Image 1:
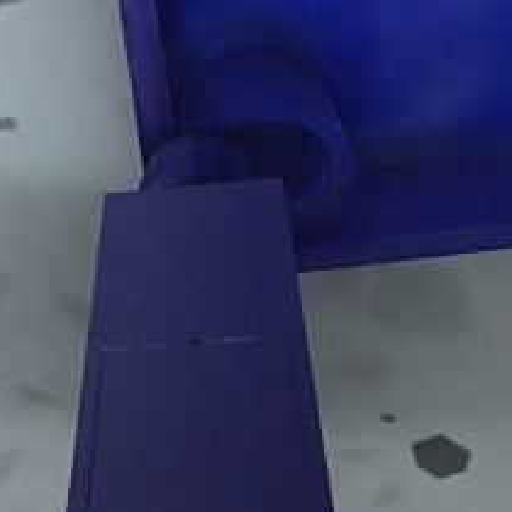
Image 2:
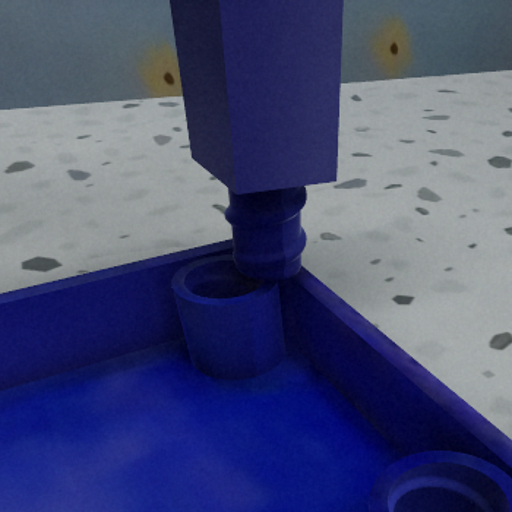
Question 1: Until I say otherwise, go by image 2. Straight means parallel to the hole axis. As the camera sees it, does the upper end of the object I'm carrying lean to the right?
Yes

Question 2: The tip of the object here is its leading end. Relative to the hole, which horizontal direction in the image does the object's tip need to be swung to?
Right

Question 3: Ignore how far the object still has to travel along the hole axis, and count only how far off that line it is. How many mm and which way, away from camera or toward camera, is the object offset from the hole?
2.5 mm away from the camera.

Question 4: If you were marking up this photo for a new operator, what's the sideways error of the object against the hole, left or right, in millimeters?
Right, 13.9 mm
